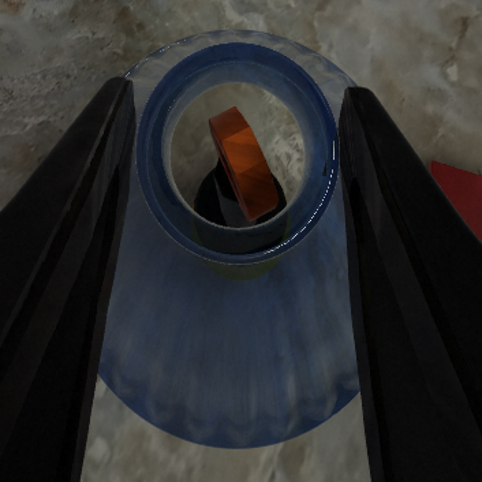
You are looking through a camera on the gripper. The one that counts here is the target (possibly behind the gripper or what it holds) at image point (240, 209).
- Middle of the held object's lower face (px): (235, 200)
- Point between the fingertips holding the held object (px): (238, 112)
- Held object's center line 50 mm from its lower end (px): (236, 170)
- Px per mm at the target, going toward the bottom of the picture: 3.7
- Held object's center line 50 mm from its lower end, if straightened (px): (234, 167)
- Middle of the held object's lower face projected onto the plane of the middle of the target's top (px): (235, 209)
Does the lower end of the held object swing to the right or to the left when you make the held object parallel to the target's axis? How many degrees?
Right, 1°
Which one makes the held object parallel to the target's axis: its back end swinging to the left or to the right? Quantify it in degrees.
Left, 1°
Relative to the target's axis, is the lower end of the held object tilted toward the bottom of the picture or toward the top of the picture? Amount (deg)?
Up, 1°
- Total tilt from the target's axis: 1°
